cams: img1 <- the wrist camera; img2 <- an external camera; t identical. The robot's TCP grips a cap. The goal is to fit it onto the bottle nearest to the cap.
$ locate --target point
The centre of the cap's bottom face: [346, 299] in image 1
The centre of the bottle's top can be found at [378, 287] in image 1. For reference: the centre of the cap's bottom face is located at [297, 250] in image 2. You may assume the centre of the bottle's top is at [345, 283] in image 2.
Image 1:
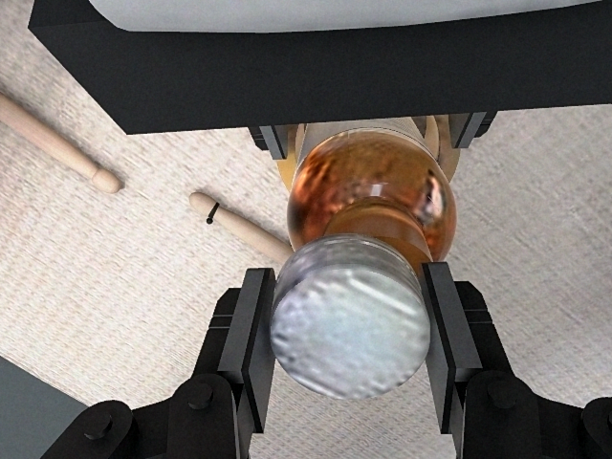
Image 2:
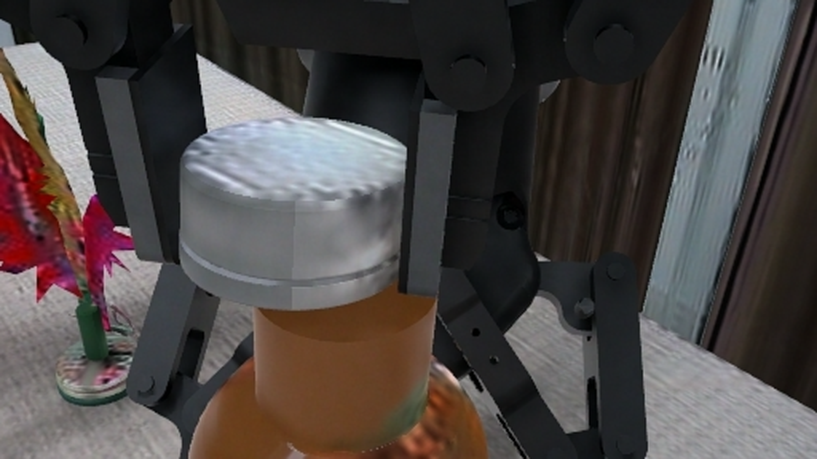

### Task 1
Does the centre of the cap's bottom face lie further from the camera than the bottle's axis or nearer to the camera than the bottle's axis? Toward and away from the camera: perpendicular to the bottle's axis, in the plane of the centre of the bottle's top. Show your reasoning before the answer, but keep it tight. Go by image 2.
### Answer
Image 2: leading end at [297, 250], bottle at [345, 283]
Image 1: leading end at [346, 299], bottle at [378, 287]
Let g be the gap along the axis, d the offset away from image 2's camera, and s the offset to the right in image 2
s ≈ -8.7 mm
In image 2 it looks 6.0 mm out along the axis: 0.82 g + 0.57 d + 0.02 s = 6.0
In image 1 it looks 2.6 mm out along the axis: 0.57 g - 0.81 d - 0.16 s = 2.6
Solving: g = 5.8 mm, d = 2.6 mm
Final answer: Further
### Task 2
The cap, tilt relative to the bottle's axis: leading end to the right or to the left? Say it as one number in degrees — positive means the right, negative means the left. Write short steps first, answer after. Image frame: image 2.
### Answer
Leading end at [297, 250]
10 mm back along its center line: [297, 200]
If it were straight, that would be at [294, 201]
The difference has a component of 2.2 px to the right
At about 5.77 px/mm, that's 2.2 / 5.77 = 0.4 mm
Its tail end leans asin(0.4 / 10) = 2° that way, so its leading end points to the left
Final answer: -2
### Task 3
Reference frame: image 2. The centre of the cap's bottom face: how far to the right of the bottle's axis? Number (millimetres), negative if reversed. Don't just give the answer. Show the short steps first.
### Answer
Leading end at [297, 250], bottle at [345, 283]
Gap along the axis ≈ 5.8 mm
Pushed straight on, it lands at [298, 276]
Its miss has a component of 47.6 px to the left
Scale that way ≈ 5.46 px/mm
Offset = 47.6 / 5.46 = 8.7 mm
Final answer: -8.7
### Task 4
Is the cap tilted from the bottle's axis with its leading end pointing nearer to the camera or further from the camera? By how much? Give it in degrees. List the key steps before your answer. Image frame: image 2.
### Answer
If it were straight, the cap would be seen about 58° from end-on
It's seen about 62° from end-on
Its tail end leans 62 - 58 = 4° further from the camera, so its leading end points nearer to the camera
Final answer: Nearer, 4 degrees
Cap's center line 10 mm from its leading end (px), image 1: [346, 319]
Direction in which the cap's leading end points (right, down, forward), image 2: [-0.07, 0.89, 0.45]
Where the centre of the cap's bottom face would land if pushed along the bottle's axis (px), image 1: [347, 287]
